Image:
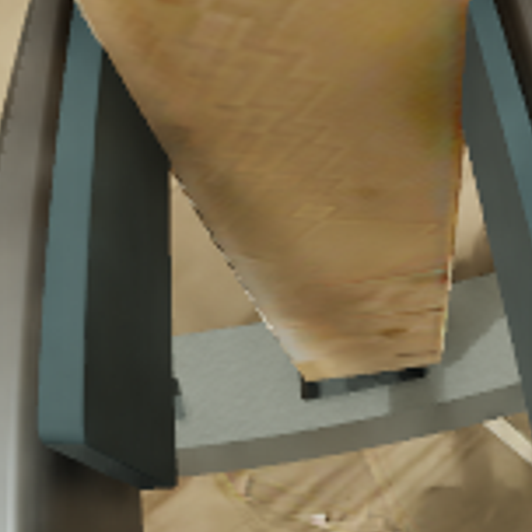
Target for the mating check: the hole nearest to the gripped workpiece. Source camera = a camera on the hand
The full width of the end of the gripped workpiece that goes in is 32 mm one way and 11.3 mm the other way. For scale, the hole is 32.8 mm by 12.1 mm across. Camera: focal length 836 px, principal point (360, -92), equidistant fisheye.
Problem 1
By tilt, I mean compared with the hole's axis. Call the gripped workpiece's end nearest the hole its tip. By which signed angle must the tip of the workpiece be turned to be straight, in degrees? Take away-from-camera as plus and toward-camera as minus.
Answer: -5°
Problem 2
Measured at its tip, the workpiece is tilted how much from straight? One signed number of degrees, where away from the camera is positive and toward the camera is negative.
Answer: +5°
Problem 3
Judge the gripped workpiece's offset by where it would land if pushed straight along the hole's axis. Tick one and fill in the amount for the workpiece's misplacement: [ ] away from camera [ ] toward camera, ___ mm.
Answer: Toward camera, 1.9 mm
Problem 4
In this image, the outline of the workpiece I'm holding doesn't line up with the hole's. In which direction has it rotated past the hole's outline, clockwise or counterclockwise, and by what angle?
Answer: Clockwise, 4°.
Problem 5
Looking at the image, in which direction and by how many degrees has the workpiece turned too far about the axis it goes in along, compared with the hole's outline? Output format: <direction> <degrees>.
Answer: clockwise 4
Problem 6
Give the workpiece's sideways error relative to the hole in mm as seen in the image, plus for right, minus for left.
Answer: +3.3 mm
